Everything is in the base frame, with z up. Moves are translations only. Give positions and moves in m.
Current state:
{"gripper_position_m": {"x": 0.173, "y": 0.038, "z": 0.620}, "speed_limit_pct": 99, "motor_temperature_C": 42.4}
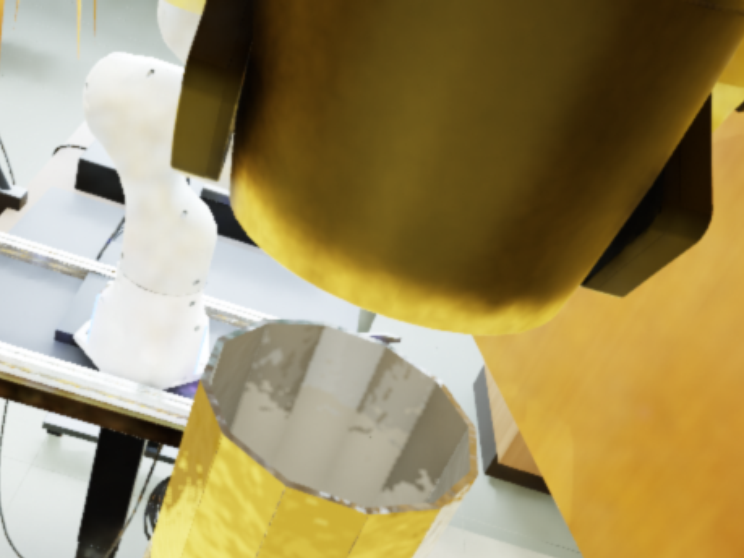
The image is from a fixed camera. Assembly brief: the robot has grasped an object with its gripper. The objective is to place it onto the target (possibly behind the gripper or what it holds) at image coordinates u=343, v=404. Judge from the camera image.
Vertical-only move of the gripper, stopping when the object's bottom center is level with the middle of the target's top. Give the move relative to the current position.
{"x": 0.000, "y": 0.000, "z": -0.032}
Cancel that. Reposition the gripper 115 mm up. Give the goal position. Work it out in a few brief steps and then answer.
Now at {"x": 0.173, "y": 0.038, "z": 0.620}
Move by {"x": 0.000, "y": 0.000, "z": 0.115}
x: 0.173 + 0.000 = 0.173
y: 0.038 + 0.000 = 0.038
z: 0.620 + 0.115 = 0.735
Answer: {"x": 0.173, "y": 0.038, "z": 0.735}
